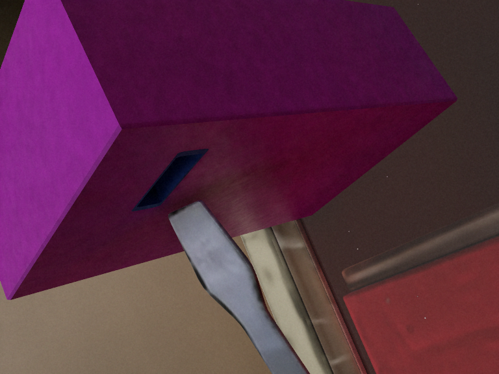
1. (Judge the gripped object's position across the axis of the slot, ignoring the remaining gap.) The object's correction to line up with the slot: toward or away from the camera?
Toward

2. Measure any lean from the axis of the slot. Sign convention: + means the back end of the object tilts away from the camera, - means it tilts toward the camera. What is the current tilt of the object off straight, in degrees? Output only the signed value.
+16

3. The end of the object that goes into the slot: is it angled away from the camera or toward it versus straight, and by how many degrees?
Toward the camera, 16°

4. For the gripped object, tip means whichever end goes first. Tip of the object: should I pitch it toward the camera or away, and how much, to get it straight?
Away, 16°

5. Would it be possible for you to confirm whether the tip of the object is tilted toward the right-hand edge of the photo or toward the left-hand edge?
It is tilted toward the left-hand edge.

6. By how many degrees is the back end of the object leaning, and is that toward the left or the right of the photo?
7°, toward the right.

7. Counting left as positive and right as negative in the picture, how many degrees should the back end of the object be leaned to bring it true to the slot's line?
7°
